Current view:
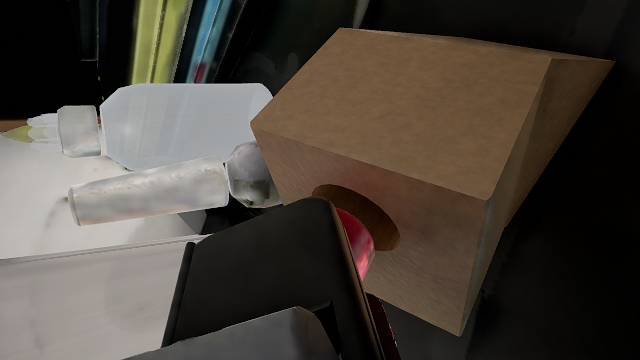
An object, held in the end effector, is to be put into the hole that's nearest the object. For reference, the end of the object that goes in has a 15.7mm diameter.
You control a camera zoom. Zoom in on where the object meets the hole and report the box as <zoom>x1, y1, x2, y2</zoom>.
<zoom>290, 160, 450, 320</zoom>
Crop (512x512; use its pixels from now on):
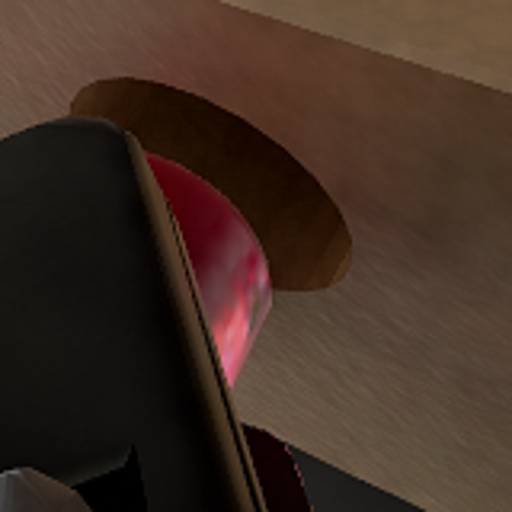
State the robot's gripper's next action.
Tilt the object's back end 3° right and 9° farther from the camera, pivoting on its leading end. Then slide it straight in.
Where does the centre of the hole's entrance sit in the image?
(204, 189)
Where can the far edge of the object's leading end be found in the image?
(135, 281)
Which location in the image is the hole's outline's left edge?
(70, 102)
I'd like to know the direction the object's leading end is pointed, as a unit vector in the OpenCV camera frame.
[0.53, -0.60, 0.60]
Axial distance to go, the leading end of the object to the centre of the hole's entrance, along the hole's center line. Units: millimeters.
2.9 mm
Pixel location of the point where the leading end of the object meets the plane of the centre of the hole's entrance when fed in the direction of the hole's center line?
(196, 187)
